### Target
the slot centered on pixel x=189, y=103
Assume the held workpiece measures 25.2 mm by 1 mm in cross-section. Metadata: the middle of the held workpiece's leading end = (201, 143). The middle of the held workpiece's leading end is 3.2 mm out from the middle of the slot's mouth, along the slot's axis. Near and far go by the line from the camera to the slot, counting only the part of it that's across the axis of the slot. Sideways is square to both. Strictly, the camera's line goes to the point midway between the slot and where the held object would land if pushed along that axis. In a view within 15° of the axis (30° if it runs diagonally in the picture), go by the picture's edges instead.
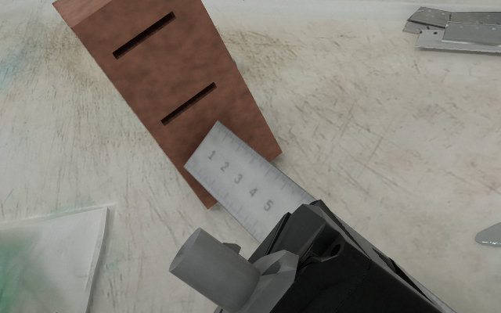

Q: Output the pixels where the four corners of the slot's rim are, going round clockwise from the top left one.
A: (160, 120), (213, 81), (217, 87), (164, 126)
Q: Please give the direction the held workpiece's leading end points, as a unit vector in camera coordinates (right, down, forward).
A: [-0.57, -0.47, 0.67]
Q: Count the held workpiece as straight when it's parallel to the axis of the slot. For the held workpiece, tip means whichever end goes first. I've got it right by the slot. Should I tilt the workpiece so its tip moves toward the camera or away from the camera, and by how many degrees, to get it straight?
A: Tip away from the camera, 6.7°
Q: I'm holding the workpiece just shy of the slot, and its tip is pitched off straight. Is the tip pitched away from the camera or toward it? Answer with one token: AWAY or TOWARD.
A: TOWARD
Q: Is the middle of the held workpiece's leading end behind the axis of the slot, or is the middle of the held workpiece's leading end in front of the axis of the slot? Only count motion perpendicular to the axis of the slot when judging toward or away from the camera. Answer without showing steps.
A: behind
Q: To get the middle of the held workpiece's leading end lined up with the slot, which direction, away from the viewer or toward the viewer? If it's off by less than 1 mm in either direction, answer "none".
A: toward
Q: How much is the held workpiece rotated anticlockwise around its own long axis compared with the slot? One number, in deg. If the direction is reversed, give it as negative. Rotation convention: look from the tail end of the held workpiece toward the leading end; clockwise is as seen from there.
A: +19.0
